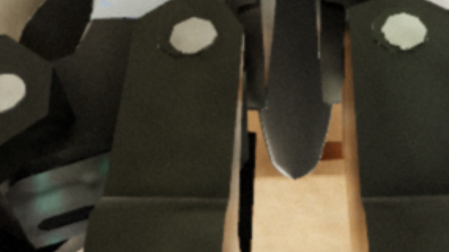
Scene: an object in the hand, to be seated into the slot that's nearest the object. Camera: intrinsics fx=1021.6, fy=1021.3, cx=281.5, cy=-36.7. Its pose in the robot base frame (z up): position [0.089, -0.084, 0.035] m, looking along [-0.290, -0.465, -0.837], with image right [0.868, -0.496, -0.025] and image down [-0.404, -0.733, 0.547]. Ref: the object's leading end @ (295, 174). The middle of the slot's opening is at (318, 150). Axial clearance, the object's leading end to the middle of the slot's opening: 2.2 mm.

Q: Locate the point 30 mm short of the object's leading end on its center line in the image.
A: (293, 37)

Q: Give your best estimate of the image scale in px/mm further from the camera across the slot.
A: 3.8

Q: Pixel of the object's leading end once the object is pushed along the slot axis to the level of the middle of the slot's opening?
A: (295, 183)

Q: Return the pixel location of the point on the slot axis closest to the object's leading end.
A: (318, 142)

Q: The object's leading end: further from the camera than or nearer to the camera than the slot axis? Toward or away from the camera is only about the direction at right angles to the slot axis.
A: Nearer

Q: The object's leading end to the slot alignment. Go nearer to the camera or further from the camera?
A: Further

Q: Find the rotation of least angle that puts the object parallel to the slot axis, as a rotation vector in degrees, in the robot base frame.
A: [0, 0, 1]

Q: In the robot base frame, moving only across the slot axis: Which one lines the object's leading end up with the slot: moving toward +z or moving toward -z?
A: -z

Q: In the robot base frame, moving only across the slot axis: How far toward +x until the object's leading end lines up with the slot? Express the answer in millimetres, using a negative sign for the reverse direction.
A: 3.6

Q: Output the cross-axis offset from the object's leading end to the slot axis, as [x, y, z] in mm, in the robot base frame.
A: [3.6, -1.9, -8.1]
